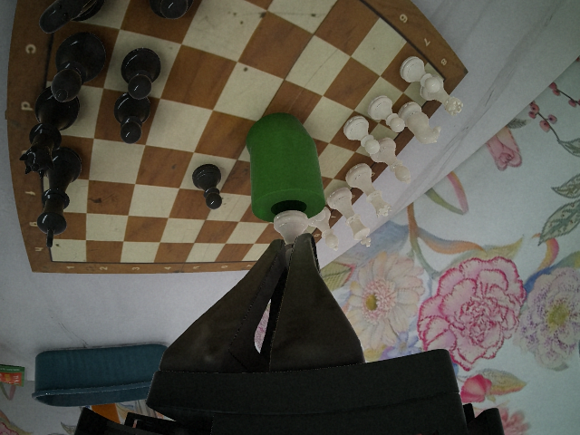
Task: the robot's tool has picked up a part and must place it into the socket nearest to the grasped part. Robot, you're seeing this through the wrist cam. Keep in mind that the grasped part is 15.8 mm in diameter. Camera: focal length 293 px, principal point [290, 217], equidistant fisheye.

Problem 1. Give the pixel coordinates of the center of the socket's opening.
[288, 208]
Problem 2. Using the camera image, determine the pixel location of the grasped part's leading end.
[290, 218]
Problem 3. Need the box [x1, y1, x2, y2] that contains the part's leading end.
[273, 209, 307, 226]
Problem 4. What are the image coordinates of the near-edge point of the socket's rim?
[288, 200]
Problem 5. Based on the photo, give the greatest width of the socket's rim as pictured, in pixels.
36
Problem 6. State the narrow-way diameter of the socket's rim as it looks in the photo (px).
16
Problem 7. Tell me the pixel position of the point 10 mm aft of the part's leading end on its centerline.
[292, 238]
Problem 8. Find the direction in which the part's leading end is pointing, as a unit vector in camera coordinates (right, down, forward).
[-0.07, -0.86, 0.50]
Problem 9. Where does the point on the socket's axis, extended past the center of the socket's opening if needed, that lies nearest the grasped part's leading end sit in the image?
[289, 215]
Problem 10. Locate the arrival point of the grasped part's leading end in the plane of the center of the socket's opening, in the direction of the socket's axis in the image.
[289, 212]
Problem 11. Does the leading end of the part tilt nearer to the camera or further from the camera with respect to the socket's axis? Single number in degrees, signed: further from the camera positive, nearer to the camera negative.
6
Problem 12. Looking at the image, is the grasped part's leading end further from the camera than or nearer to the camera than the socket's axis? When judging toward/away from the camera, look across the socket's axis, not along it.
further
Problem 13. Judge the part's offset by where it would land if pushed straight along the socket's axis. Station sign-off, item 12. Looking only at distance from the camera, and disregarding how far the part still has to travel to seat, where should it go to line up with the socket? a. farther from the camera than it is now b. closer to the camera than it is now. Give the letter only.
b
